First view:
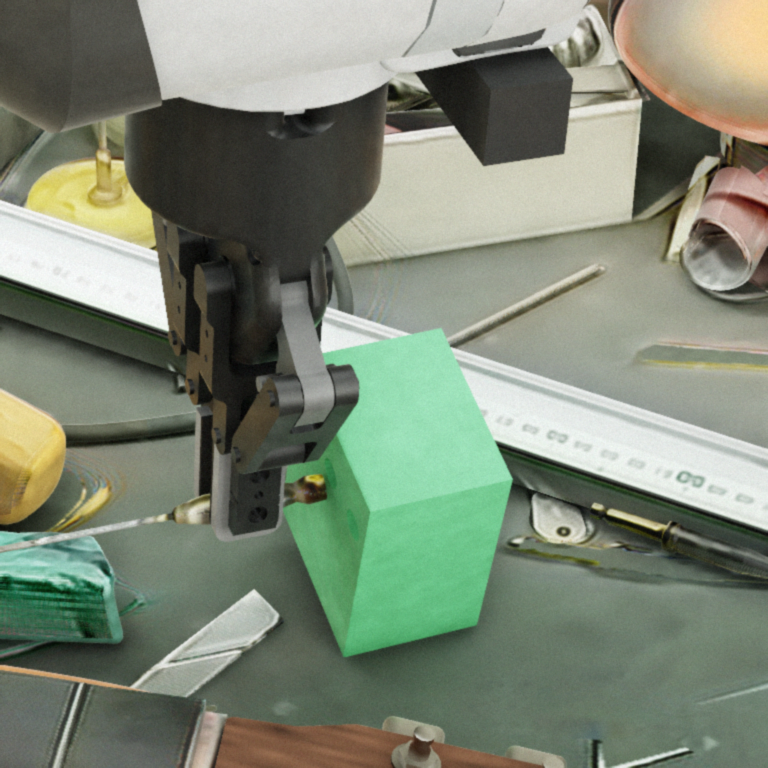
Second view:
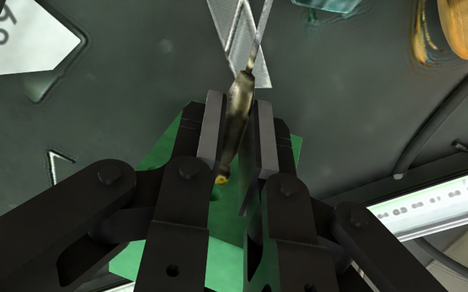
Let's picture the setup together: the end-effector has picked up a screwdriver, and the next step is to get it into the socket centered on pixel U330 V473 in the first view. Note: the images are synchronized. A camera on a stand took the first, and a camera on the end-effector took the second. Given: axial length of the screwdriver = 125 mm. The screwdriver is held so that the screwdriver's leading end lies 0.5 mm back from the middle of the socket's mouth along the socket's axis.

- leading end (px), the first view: (325, 486)
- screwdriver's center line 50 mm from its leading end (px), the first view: (176, 515)
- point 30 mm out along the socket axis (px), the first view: (241, 493)
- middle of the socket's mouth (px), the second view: (208, 192)
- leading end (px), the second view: (217, 179)
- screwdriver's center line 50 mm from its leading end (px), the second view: (247, 75)
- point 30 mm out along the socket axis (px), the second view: (223, 133)
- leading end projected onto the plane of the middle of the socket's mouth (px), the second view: (217, 180)
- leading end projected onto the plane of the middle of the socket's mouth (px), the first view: (327, 486)
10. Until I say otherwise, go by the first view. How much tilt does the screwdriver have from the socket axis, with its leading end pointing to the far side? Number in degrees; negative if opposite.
1
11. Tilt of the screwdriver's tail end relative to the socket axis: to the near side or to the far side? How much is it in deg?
near side, 1 degree
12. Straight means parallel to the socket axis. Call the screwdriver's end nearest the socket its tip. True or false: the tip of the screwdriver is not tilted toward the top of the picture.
True
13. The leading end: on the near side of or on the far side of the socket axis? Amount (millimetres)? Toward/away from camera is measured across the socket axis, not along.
far side, 7.2 mm
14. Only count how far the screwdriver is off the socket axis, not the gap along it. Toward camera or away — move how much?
7.2 mm toward the camera.
